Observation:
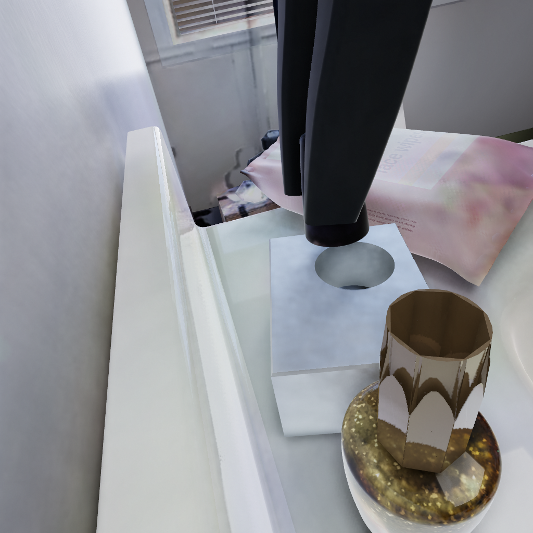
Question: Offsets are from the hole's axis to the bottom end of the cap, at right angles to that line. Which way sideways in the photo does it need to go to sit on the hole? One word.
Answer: right
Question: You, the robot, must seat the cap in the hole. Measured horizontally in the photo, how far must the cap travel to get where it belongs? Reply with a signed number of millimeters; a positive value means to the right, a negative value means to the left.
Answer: +5.6 mm
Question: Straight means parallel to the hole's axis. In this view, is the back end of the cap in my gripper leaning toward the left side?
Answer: Yes
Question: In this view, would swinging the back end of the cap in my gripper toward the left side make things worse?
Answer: Yes
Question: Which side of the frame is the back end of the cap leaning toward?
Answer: Left
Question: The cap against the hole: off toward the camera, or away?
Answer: away
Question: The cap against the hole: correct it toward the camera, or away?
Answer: toward the camera
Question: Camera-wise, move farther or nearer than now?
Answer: Nearer
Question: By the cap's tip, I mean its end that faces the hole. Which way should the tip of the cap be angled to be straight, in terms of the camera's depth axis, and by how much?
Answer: Away from the camera, 6°
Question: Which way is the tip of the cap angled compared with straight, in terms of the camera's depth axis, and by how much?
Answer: Toward the camera, 6°
